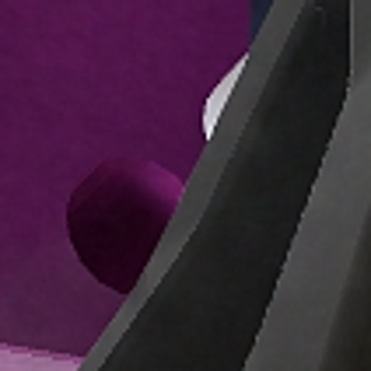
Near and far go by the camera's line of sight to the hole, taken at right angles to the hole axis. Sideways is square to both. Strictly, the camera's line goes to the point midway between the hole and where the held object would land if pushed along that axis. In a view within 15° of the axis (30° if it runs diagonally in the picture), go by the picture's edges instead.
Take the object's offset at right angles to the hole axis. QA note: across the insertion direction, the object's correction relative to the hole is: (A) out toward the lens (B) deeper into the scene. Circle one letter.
A
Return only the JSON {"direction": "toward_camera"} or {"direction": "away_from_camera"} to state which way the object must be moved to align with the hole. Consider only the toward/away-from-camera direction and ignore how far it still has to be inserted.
{"direction": "toward_camera"}
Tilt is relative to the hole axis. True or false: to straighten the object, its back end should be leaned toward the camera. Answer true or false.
true
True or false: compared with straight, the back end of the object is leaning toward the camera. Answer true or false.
false
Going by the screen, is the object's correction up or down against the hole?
The correction is up on the screen.
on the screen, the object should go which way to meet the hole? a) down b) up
b
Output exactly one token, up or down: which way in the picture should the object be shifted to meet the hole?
up
